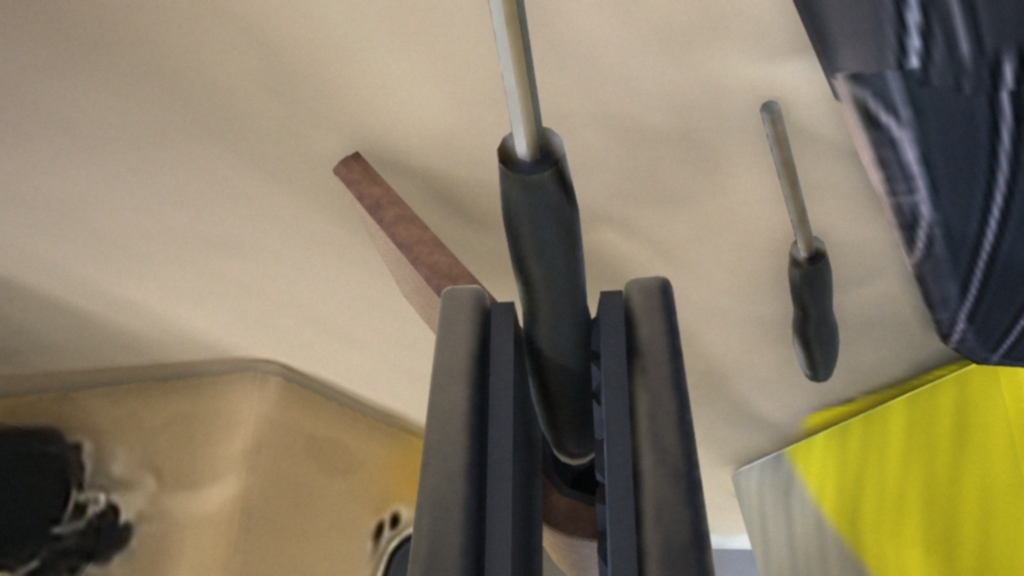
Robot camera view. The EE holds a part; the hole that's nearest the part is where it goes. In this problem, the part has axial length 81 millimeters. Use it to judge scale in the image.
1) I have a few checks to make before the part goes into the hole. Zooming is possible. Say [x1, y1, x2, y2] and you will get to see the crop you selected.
[380, 246, 710, 576]
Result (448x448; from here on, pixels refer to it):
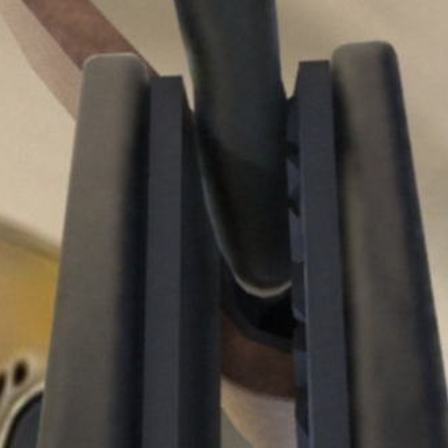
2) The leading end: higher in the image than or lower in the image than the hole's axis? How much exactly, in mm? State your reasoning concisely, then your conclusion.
Leading end at (265, 268), hole at (293, 269)
Gap along the axis ≈ 2.8 mm
Pushed straight in, it lands at (267, 276)
Its miss has a component of 6.6 px down in the image
Scale that way ≈ 12.25 px/mm
Offset = 6.6 / 12.25 = 0.5 mm
=> 0.5 mm lower
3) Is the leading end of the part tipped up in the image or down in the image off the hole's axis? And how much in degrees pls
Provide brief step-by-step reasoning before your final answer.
Leading end at (265, 268)
30 mm back along its center line: (231, 50)
If it were straight, that would be at (235, 144)
The difference has a component of 97.7 px up in the image
At about 15.52 px/mm, that's 97.7 / 15.52 = 6.3 mm
Its back end leans asin(6.3 / 30) = 12° that way, so its leading end points down in the image
=> 12° down
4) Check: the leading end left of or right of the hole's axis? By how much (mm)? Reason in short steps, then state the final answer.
Leading end at (265, 268), hole at (293, 269)
Gap along the axis ≈ 2.8 mm
Pushed straight in, it lands at (267, 276)
Its miss has a component of 25.9 px left
Scale that way ≈ 12.49 px/mm
Offset = 25.9 / 12.49 = 2.1 mm
=> 2.1 mm left
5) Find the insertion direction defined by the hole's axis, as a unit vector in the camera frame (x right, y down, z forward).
[0.12, 0.38, 0.92]
